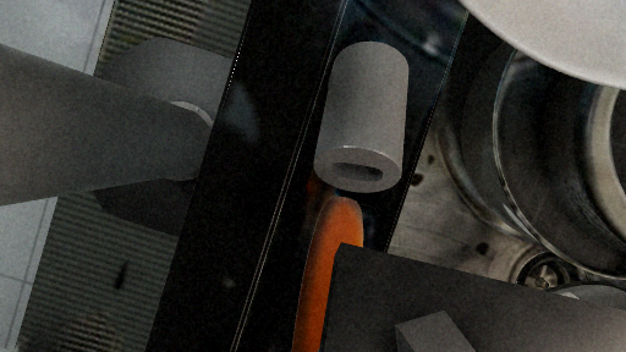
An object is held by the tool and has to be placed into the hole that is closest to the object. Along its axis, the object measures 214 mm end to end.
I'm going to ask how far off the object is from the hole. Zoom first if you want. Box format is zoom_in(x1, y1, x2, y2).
zoom_in(270, 130, 400, 260)
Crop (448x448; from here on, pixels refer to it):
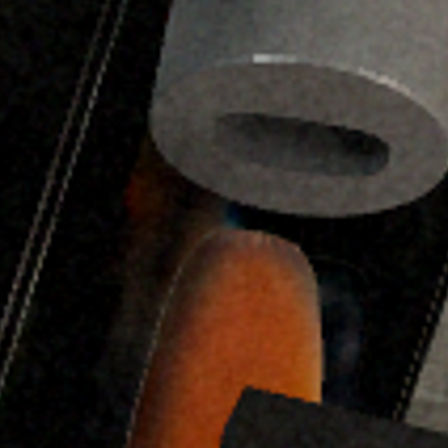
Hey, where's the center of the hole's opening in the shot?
(297, 146)
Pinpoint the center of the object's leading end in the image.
(253, 240)
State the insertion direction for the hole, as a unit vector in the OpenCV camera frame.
[0.17, -0.86, 0.48]
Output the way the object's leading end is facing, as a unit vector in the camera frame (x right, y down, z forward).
[0.15, -0.89, 0.43]
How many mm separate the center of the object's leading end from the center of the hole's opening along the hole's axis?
10.9 mm
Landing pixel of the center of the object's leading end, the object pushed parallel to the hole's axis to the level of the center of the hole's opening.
(268, 142)
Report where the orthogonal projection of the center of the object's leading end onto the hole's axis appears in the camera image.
(284, 244)
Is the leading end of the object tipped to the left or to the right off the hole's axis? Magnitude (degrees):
Left, 1 degree
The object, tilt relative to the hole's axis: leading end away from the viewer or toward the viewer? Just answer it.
Toward
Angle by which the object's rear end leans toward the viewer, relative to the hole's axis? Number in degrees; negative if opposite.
-3
